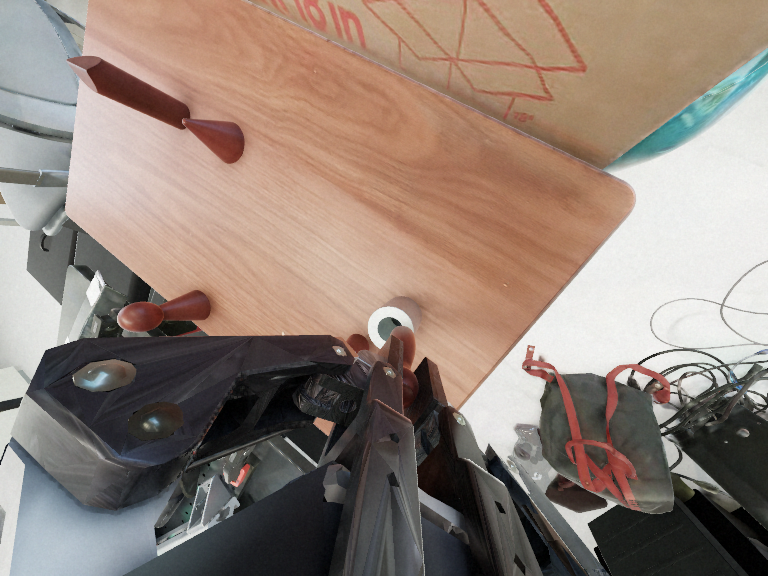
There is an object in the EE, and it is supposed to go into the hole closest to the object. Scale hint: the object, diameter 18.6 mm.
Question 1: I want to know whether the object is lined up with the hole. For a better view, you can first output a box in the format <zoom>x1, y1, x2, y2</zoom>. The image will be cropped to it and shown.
<zoom>350, 290, 460, 400</zoom>
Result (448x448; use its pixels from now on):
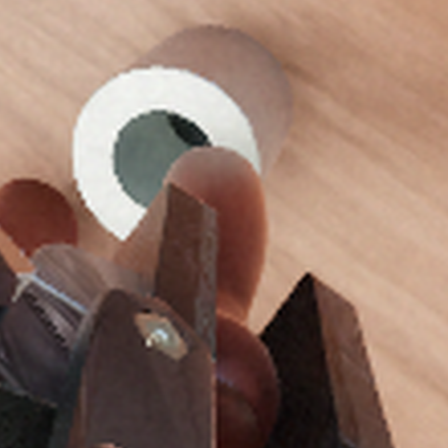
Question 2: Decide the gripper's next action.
Swing the object's tail end 11.4° to the left, pivoting on its leading end. Move the object 10 mm to the left and 3 mm toward the top of the picture. Then guide it straight in.
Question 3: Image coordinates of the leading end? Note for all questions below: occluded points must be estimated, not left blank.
[212, 191]
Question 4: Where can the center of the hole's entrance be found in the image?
[163, 162]
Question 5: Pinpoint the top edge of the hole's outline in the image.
[163, 109]
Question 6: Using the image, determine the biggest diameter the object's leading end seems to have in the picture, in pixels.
99
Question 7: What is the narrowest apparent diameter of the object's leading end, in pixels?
93
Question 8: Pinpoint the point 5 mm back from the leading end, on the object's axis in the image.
[212, 201]
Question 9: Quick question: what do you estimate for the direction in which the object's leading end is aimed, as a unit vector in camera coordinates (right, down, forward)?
[0.10, -0.15, 0.98]
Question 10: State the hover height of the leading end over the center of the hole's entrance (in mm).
4
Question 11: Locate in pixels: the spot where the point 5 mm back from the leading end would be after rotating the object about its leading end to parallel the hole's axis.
[206, 201]
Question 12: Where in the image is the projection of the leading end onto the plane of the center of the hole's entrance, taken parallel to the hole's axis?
[217, 184]
